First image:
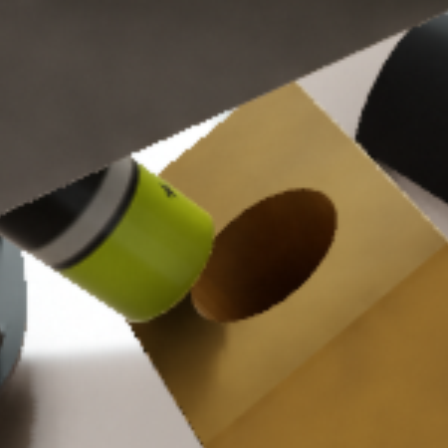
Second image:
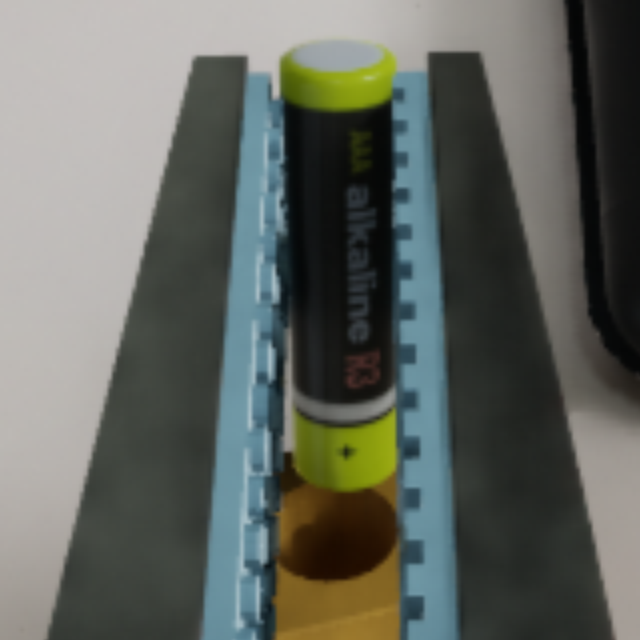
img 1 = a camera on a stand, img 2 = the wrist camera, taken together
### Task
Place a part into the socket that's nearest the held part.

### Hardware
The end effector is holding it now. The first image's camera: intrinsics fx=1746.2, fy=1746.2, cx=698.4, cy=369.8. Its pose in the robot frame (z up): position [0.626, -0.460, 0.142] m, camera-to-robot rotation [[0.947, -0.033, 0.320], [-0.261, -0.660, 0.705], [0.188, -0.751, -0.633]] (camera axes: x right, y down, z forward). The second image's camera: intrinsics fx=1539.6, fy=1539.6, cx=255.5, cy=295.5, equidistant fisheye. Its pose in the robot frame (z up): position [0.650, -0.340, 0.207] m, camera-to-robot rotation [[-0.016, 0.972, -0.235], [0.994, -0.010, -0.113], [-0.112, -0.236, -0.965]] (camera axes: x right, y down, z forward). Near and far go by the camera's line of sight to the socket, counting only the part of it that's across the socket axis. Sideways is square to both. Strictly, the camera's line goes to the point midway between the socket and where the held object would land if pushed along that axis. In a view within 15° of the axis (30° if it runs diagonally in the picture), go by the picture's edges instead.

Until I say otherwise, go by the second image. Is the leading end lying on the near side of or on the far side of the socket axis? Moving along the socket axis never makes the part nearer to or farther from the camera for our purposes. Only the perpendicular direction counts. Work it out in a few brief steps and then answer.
The second image: leading end at [345, 472], socket at [331, 529]
The first image: leading end at [182, 276], socket at [263, 253]
Let g be the gap along the axis, d the offset away from the second image's camera, and s the offset to the right in the second image
s ≈ 1.8 mm
In the second image it looks 5.6 mm out along the axis: 0.66 g + 0.75 d - 0.01 s = 5.6
In the first image it looks -5.8 mm across the axis (right is positive): -0.96 d + 0.27 s = -5.8
Solving: g = 1.1 mm, d = 6.5 mm
Answer: Far side

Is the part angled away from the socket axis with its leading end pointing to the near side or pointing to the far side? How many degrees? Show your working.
If it were straight, the part would be seen about 43° from end-on
It's seen about 54° from end-on
Its back end leans 54 - 43 = 11° to the far side, so its leading end points to the near side
Answer: Near side, 11°

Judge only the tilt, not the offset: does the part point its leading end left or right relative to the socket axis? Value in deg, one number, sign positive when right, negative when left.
-2

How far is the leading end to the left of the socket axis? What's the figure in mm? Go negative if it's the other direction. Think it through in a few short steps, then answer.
Leading end at [345, 472], socket at [331, 529]
Gap along the axis ≈ 1.0 mm
Pushed straight in, it lands at [346, 479]
Its miss has a component of 18.0 px right
Scale that way ≈ 10.08 px/mm
Offset = 18.0 / 10.08 = 1.8 mm
Answer: -1.8
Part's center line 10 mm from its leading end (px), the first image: [79, 204]
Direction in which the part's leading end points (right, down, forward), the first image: [0.57, 0.50, 0.65]
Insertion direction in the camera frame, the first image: [0.41, 0.59, 0.70]
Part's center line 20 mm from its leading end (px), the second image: [342, 299]
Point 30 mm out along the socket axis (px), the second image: [314, 294]
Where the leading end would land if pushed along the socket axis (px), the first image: [190, 285]
